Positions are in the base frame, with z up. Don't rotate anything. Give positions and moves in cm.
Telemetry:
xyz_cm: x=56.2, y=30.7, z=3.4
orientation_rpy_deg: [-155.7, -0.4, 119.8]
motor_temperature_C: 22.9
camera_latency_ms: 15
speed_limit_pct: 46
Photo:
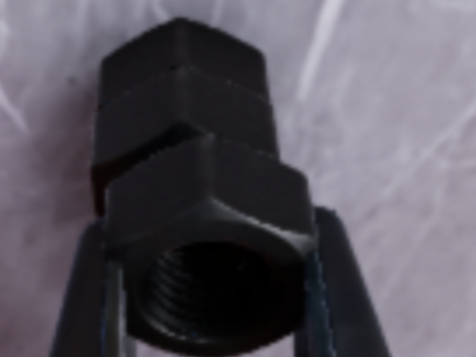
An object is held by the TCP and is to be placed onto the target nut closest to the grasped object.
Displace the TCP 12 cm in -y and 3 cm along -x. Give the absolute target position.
x=53.2, y=18.7, z=3.4
